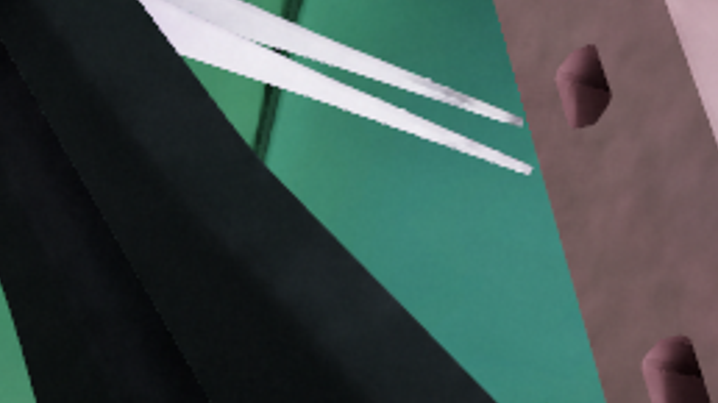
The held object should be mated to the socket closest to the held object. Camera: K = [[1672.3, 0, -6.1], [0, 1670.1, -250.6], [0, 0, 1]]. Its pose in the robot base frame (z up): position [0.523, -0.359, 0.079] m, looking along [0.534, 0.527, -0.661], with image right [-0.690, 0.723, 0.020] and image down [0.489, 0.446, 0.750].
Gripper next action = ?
Swing the held object's rear end 7 degrees toward the bottom of the picture and 4 degrees toward the viewer, pivoting on its leading end. Shift the held object 0.0064 m toward the top of the picture and 0.0017 m away from the viewer. Then push it straight in.
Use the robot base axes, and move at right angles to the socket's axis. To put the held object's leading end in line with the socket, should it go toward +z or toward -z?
-z
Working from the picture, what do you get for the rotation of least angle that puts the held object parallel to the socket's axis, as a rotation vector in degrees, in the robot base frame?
[-7, -3, 1]
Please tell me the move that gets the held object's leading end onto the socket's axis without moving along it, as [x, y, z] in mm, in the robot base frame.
[-2.2, -0.8, -6.1]
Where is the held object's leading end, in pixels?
(524, 145)
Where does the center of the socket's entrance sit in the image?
(582, 87)
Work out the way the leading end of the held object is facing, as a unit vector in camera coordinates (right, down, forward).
[0.90, 0.37, 0.24]
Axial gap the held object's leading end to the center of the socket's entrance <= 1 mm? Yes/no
no
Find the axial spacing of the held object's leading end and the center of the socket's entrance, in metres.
0.0066
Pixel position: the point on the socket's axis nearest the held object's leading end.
(525, 73)
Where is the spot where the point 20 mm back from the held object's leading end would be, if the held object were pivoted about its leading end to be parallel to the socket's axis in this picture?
(336, 103)
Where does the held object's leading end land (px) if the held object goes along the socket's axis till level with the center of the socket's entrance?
(583, 158)
